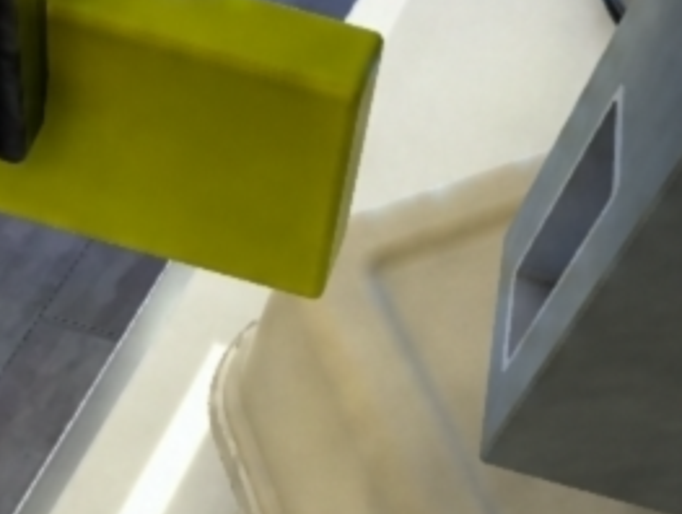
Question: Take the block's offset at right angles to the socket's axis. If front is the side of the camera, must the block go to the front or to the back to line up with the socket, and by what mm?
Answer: To the back, 4 mm.
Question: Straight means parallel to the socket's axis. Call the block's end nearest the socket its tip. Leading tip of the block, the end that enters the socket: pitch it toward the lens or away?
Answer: Away
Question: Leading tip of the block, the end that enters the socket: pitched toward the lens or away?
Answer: Toward the lens
